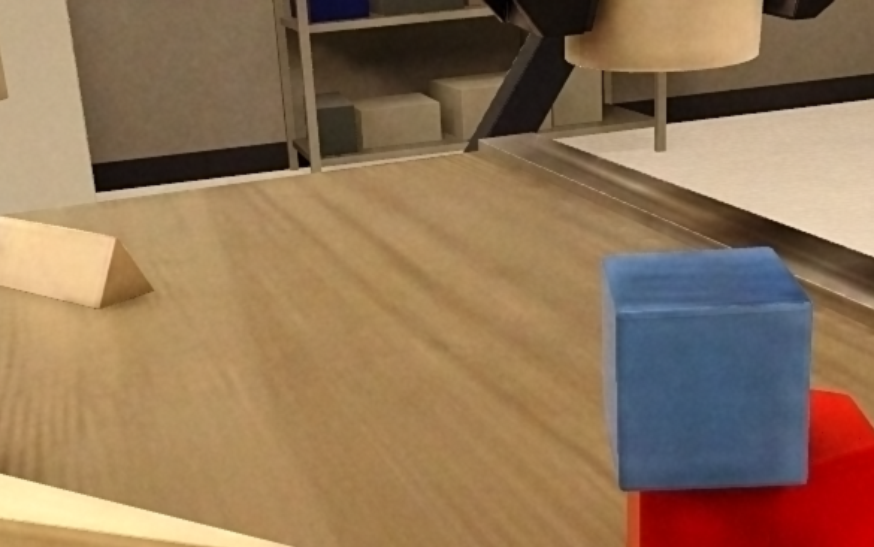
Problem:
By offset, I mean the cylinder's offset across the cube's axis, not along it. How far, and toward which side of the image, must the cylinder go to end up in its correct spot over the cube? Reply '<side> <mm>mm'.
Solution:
right 6mm

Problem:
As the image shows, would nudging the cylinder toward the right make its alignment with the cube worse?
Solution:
No

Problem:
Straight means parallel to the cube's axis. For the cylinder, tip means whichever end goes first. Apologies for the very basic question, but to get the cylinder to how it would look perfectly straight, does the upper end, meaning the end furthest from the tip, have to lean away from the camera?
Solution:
Yes

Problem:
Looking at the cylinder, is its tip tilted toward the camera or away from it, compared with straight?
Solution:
away

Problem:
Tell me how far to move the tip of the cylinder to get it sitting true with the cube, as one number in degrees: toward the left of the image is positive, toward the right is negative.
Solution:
-1.6°

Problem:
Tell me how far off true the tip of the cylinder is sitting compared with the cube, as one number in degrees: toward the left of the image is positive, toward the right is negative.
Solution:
1.6°

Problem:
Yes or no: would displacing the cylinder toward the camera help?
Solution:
Yes
